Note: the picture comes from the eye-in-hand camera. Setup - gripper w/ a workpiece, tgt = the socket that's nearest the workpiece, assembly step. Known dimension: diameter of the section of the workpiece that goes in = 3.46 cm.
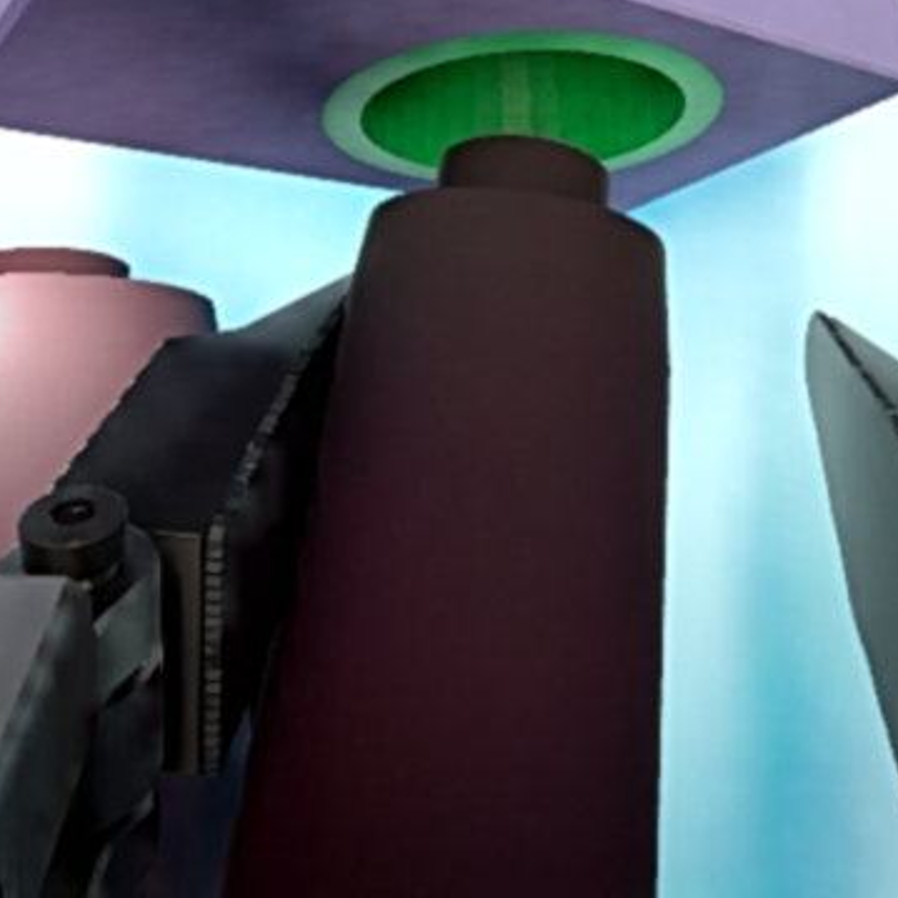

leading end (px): (525, 162)
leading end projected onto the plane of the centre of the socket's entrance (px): (523, 119)
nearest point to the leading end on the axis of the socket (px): (526, 161)
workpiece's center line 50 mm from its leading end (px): (470, 657)
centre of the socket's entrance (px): (523, 119)

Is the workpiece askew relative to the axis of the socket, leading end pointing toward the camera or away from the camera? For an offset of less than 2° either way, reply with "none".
none

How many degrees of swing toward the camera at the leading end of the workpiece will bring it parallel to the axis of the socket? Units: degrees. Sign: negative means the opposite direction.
+1
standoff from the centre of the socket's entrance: 5.1 mm

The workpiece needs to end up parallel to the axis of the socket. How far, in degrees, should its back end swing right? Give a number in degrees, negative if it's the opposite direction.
+9

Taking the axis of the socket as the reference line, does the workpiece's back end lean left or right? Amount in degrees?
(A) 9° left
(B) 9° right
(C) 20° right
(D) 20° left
A
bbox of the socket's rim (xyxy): [360, 49, 686, 173]
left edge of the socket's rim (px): (361, 128)
